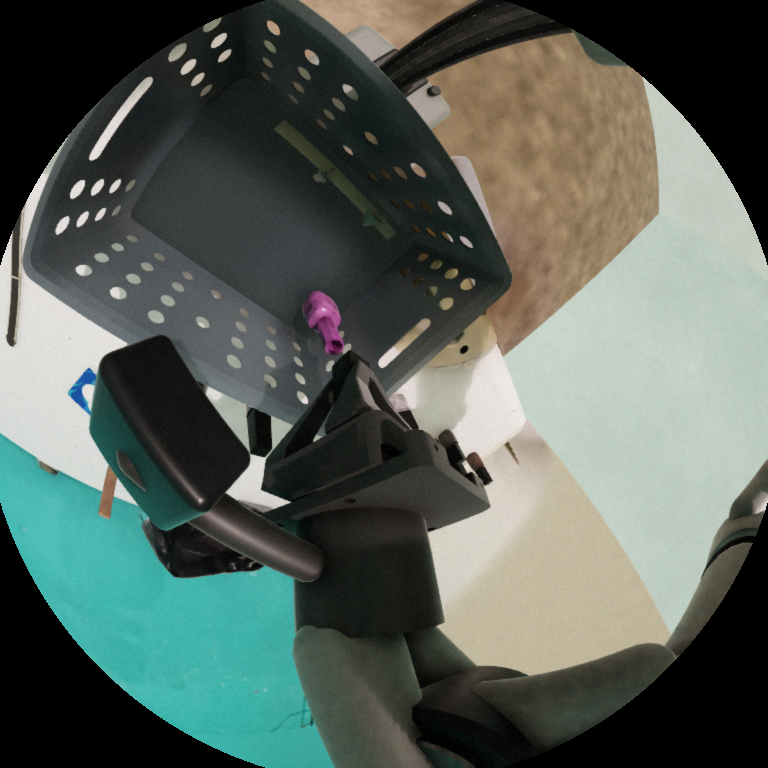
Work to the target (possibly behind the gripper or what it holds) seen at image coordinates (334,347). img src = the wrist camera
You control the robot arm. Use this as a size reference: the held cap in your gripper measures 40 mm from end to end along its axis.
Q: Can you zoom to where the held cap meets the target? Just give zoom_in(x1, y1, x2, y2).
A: zoom_in(300, 330, 400, 430)
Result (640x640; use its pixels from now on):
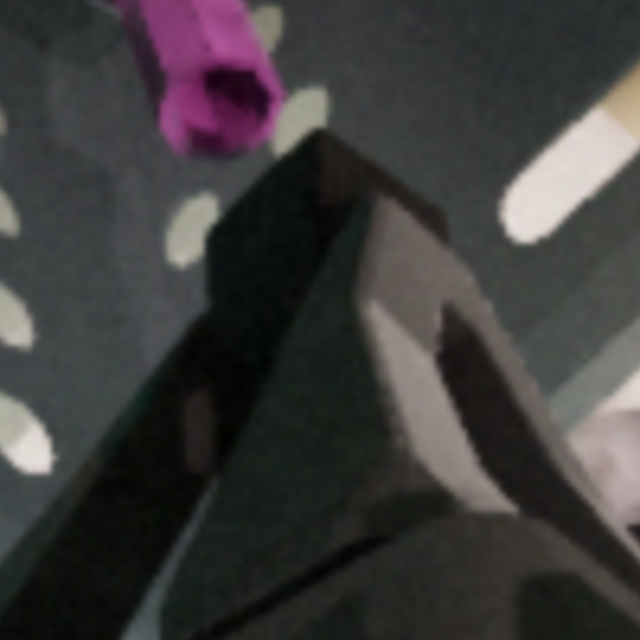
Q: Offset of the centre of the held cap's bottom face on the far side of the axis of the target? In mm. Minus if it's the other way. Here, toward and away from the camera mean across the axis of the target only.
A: +6
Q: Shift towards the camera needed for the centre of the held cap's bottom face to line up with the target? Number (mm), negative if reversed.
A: +6
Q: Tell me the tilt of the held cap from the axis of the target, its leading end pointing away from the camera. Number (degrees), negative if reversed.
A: +4
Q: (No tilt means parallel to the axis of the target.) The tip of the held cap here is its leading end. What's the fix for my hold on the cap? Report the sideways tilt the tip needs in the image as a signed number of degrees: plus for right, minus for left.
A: -13°
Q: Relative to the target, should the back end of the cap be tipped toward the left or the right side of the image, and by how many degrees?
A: Toward the right side, 13 degrees
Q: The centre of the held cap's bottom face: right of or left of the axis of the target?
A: right
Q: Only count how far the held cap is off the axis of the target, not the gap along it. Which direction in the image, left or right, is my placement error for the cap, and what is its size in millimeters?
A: Right, 6 mm
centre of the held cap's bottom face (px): (326, 228)
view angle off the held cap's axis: 37°
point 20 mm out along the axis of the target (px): (262, 210)
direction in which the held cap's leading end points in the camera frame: [-0.11, -0.66, 0.75]
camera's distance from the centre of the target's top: 20.5 cm
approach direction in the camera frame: [-0.35, -0.63, 0.69]
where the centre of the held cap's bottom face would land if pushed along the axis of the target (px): (281, 127)
